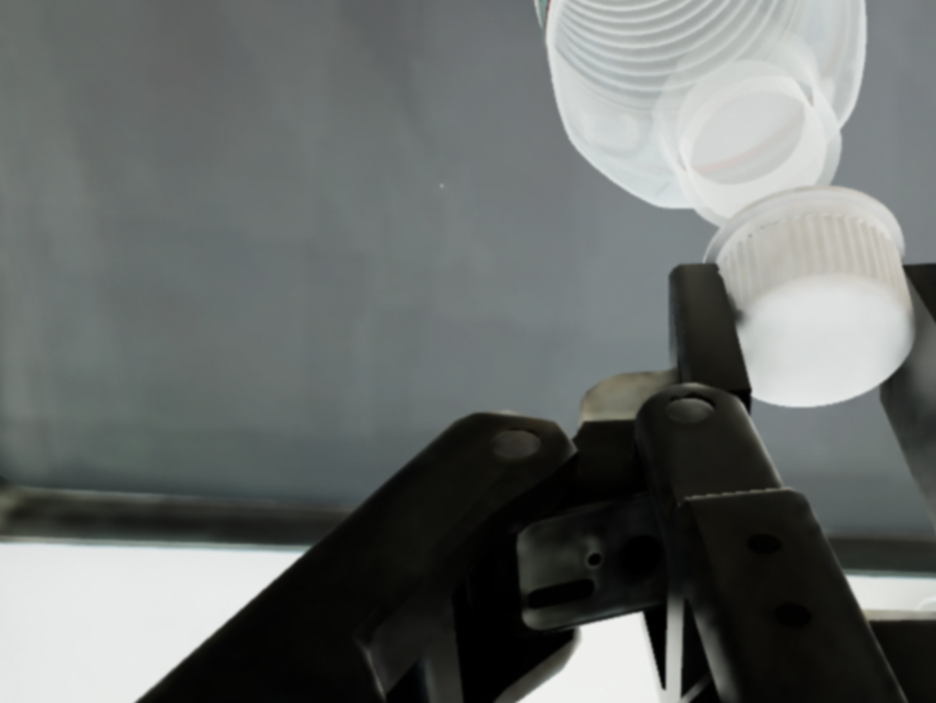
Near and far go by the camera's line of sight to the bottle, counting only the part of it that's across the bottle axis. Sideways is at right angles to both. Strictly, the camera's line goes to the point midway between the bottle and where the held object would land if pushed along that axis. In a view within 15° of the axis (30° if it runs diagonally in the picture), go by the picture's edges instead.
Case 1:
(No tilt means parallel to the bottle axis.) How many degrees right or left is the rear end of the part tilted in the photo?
10° left.
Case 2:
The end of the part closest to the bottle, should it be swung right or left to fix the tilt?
It should be swung left.
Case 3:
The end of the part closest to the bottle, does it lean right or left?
It leans right.
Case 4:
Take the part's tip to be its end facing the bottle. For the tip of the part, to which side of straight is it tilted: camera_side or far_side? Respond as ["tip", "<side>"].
["tip", "camera_side"]
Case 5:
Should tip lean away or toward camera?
away
